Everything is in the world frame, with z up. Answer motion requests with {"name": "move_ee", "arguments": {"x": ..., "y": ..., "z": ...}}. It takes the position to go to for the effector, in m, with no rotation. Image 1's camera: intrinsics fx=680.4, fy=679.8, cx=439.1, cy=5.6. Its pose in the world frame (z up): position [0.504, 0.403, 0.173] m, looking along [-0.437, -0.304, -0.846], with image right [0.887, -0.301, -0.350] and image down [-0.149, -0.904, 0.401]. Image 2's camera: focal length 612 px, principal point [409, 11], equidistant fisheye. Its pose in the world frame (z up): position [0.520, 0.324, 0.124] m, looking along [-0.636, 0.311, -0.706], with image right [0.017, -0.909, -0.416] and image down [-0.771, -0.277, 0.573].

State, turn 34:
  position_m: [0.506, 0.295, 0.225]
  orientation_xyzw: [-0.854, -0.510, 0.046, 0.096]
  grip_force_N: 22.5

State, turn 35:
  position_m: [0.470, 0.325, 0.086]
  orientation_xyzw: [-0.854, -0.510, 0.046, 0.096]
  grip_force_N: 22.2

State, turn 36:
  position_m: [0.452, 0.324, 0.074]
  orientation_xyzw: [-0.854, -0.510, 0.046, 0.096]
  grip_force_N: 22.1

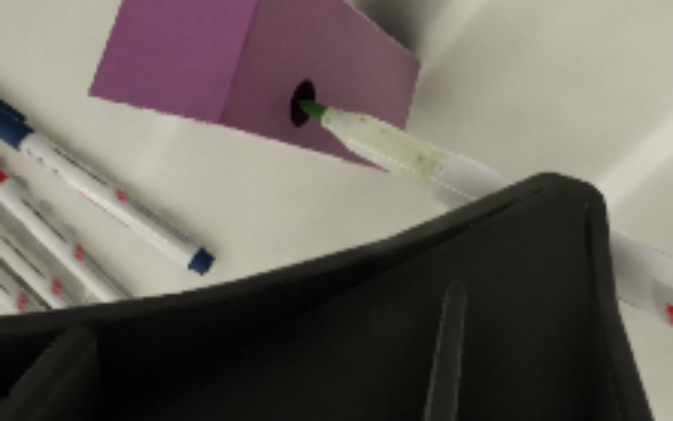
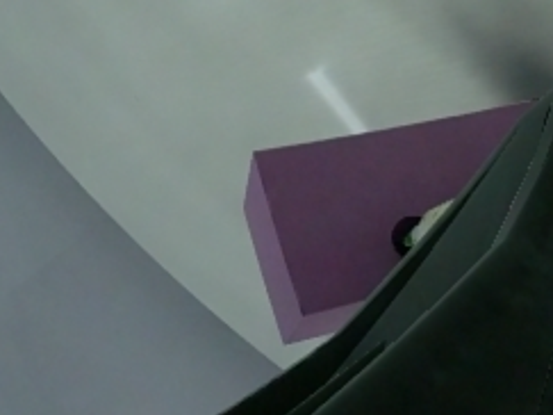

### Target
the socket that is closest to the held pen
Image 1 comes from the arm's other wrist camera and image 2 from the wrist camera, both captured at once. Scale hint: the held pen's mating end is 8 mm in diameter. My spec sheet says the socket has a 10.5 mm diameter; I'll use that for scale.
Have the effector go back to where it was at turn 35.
{"name": "move_ee", "arguments": {"x": 0.470, "y": 0.325, "z": 0.086}}
